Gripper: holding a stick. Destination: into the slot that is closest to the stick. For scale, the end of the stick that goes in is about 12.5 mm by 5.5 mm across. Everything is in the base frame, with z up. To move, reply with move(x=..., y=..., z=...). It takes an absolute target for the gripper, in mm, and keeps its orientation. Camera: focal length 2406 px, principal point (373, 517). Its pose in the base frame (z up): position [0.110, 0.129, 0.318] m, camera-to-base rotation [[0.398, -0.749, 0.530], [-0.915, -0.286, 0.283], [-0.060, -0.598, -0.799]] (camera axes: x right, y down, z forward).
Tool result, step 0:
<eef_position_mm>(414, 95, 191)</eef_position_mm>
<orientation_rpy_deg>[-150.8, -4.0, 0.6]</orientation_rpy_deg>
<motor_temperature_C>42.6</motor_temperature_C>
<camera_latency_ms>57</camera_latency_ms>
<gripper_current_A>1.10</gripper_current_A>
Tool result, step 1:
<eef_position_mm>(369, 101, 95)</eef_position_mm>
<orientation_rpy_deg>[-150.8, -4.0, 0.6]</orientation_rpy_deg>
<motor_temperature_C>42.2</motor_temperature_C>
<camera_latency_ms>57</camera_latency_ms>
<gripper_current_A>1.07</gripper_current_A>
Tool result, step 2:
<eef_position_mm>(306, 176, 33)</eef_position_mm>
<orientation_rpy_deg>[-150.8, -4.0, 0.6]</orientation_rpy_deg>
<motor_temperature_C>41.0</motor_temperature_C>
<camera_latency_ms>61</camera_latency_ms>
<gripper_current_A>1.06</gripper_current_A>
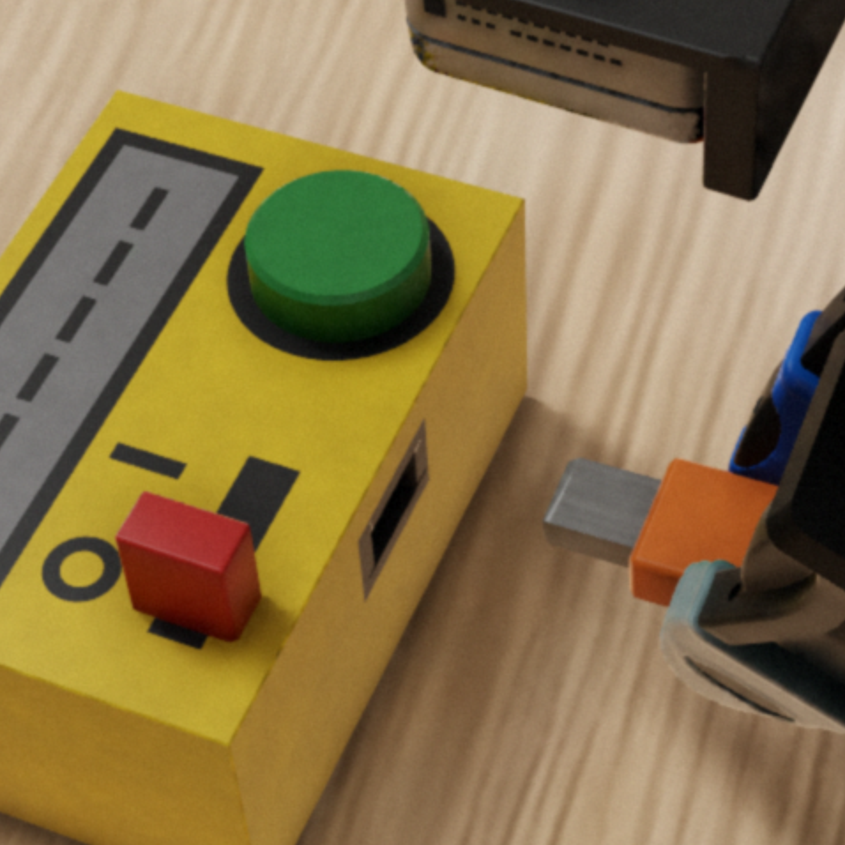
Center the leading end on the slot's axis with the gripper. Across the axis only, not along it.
move(x=298, y=176, z=29)
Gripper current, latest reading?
1.06 A
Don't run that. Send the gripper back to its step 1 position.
move(x=369, y=101, z=95)
